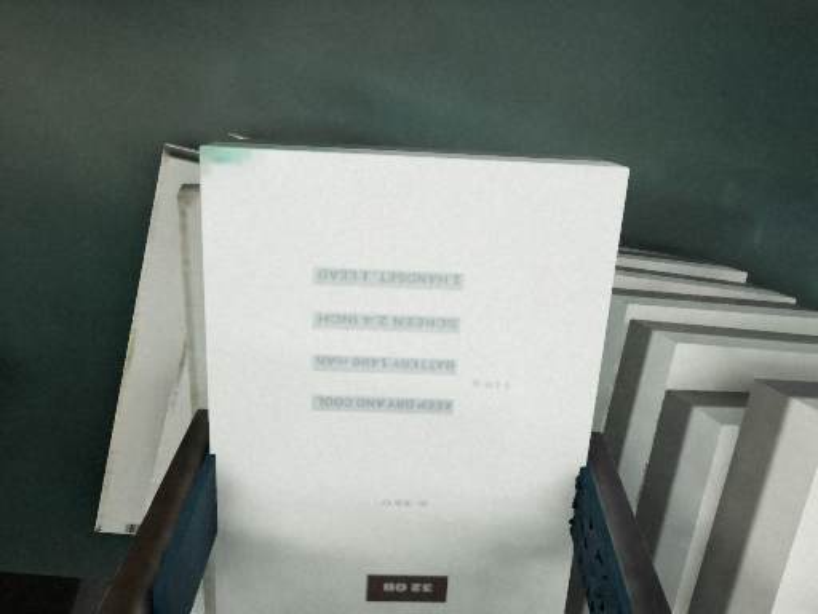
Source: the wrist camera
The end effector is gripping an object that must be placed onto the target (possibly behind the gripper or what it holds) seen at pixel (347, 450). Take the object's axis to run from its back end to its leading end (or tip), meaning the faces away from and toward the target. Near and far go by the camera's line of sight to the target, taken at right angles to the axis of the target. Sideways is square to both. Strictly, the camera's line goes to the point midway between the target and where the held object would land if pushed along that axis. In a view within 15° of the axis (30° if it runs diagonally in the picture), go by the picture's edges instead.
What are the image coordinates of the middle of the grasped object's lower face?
(396, 438)
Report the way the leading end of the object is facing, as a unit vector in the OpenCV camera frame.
[-0.04, -0.30, 0.95]
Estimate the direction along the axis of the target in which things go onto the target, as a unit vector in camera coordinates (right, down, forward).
[-0.25, -0.27, 0.93]
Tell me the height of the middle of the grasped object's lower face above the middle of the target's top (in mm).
20.4 mm
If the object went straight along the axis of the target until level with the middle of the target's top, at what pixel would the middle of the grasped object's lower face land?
(380, 407)
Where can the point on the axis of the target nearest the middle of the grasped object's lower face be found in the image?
(360, 485)
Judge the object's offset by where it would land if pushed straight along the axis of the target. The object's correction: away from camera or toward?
Away from the camera.
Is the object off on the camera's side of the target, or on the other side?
the camera's side
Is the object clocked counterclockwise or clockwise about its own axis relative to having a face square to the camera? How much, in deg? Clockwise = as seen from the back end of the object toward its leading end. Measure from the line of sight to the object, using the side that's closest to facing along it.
Clockwise, 5°
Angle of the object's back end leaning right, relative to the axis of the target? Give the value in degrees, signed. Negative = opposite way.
-12
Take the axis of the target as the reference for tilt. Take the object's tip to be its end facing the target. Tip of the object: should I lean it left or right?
Left.
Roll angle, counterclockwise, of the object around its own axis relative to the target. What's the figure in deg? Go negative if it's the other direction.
-1
